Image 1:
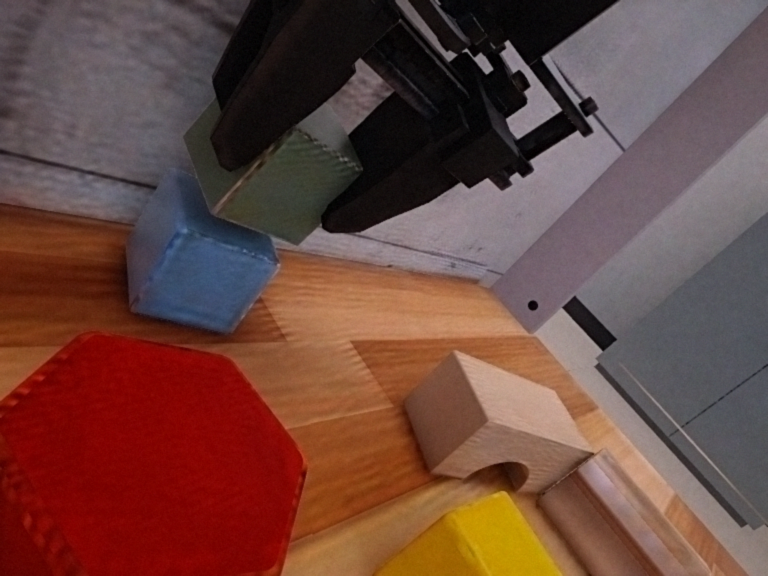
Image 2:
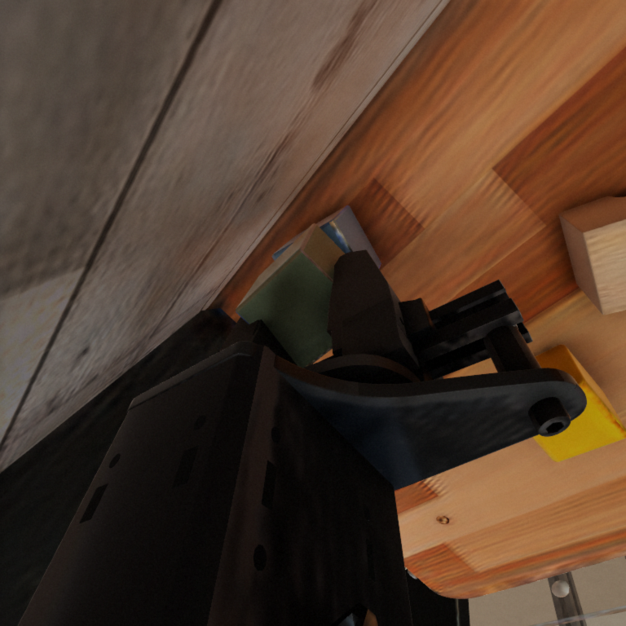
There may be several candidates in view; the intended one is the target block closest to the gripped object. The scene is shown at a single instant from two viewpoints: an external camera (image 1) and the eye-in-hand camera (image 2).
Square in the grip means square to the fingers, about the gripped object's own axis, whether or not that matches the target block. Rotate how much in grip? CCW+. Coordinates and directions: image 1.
-12°

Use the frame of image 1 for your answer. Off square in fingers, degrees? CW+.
-12°

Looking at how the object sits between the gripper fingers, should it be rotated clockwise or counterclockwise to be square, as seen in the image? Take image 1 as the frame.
Clockwise

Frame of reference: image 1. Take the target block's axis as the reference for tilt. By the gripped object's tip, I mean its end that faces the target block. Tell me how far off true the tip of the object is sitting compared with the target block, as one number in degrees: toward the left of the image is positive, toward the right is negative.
8°

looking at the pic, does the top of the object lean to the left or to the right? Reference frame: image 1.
right

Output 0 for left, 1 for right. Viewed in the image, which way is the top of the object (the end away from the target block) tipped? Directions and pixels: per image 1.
1

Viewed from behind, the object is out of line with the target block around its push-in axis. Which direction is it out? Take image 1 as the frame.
Counterclockwise

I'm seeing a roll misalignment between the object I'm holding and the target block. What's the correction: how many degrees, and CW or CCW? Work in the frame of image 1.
12° CW
